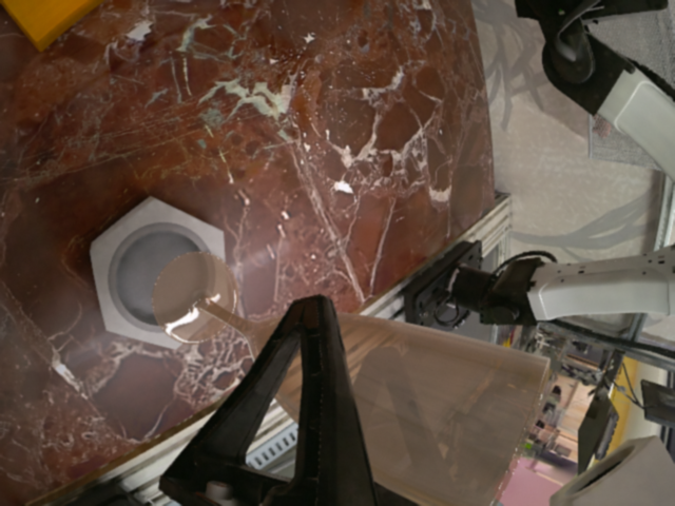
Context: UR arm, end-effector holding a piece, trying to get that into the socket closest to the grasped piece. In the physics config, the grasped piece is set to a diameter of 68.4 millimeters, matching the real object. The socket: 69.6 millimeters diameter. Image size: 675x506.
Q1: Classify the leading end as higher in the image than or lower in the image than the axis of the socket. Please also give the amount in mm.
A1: lower, 16.9 mm

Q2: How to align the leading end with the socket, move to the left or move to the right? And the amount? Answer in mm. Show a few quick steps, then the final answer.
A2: Leading end at (196, 298), socket at (163, 280)
Gap along the axis ≈ 6.9 mm
Pushed straight in, it lands at (194, 295)
Its miss has a component of 27.8 px to the right
Scale that way ≈ 1.32 px/mm
Offset = 27.8 / 1.32 = 21.1 mm
Answer: left, 21.1 mm

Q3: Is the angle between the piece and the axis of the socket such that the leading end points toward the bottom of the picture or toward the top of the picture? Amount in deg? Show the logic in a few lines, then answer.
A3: Leading end at (196, 298)
50 mm back along its center line: (227, 317)
If it were straight, that would be at (220, 326)
The difference has a component of 7.0 px toward the top of the picture
At about 1.51 px/mm, that's 7.0 / 1.51 = 4.6 mm
Its tail end leans asin(4.6 / 50) = 5° that way, so its leading end points toward the bottom of the picture
Answer: down, 5°

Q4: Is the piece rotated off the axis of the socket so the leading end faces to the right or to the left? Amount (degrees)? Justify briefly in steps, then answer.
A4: Leading end at (196, 298)
50 mm back along its center line: (227, 317)
If it were straight, that would be at (220, 326)
The difference has a component of 8.4 px to the right
At about 1.59 px/mm, that's 8.4 / 1.59 = 5.3 mm
Its tail end leans asin(5.3 / 50) = 6° that way, so its leading end points to the left
Answer: left, 6°
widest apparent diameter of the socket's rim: 96 px
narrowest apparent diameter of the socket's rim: 91 px
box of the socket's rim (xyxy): [115, 231, 208, 325]
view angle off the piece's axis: 25°
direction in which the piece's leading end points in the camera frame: [-0.72, -0.10, 0.69]
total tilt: 8°
